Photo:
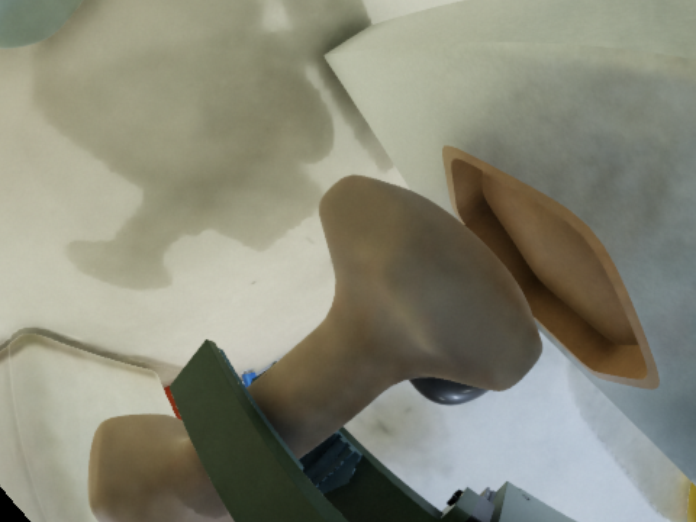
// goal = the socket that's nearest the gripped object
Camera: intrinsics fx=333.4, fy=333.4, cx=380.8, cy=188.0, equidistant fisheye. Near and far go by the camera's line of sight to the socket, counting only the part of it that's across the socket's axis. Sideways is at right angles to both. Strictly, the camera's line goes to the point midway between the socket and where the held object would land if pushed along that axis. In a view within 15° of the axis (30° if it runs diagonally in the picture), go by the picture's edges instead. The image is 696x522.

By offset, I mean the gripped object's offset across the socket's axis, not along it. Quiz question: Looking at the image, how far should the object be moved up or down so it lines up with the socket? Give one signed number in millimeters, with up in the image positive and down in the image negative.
-20.8 mm

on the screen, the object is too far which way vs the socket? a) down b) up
b

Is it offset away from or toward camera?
Away

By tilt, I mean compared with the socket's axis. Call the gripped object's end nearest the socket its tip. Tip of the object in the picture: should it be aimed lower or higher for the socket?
lower

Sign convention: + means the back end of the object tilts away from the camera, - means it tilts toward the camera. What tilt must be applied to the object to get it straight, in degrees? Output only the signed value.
+2
